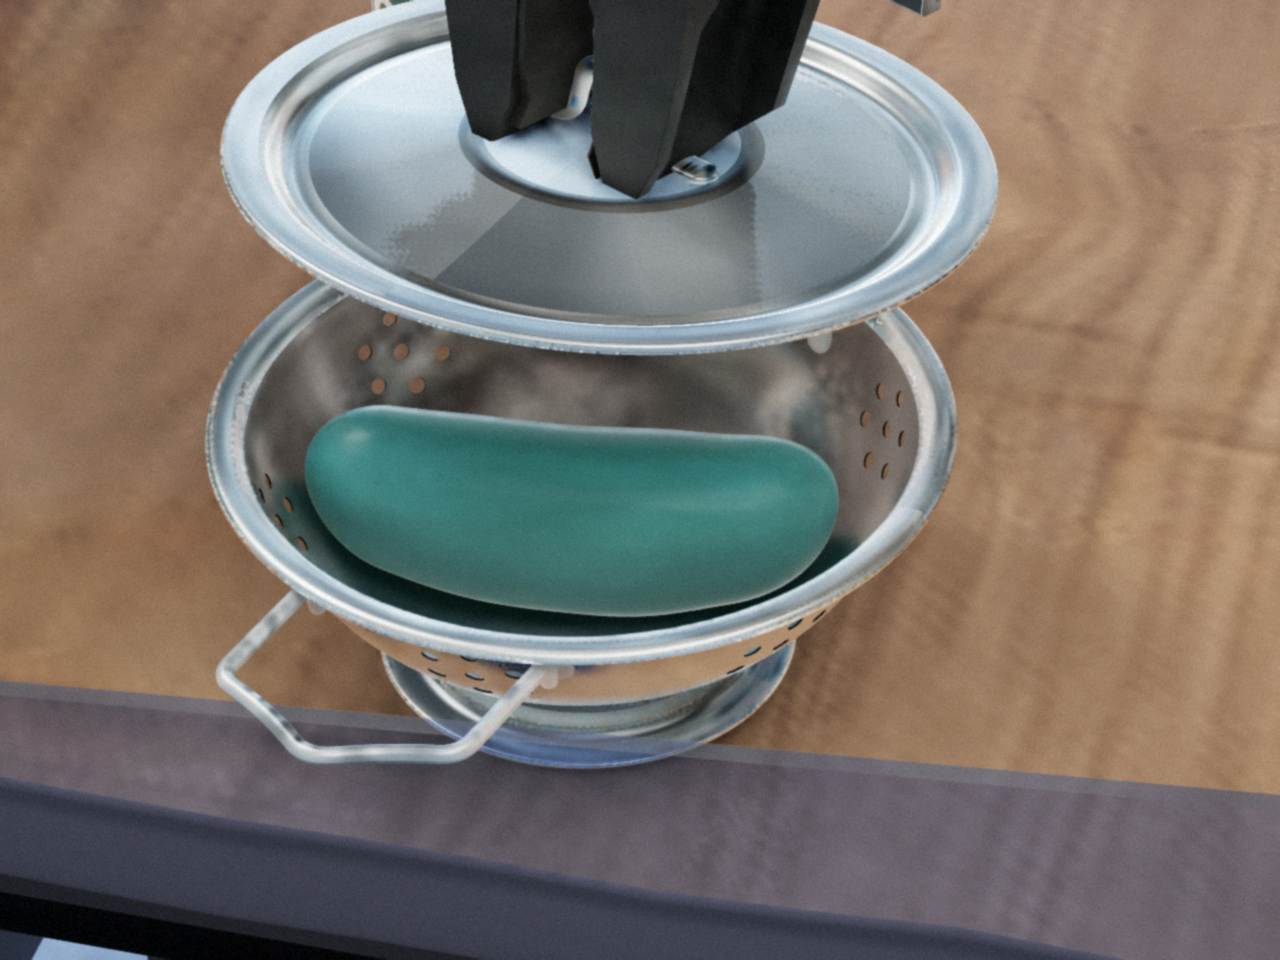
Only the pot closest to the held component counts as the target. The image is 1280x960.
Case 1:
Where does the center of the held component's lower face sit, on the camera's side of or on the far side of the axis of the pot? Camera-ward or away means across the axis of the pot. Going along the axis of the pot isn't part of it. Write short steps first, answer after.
Leading end at (610, 168), pot at (581, 412)
Gap along the axis ≈ 34.5 mm
Pushed straight on, it lands at (615, 383)
Its miss has a component of 28.6 px away from the camera
Scale that way ≈ 4.4 px/mm
Offset = 28.6 / 4.4 = 6.5 mm
=> far side
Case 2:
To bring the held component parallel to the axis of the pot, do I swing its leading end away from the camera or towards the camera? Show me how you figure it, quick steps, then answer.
If it were straight, the held component would be seen about 57° from end-on
It's seen about 62° from end-on
Its tail end leans 62 - 57 = 5° away from the camera, so its leading end points towards the camera
=> away
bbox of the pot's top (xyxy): [205, 204, 957, 655]
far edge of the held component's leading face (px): (602, 2)
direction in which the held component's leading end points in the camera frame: [-0.05, 0.84, 0.53]
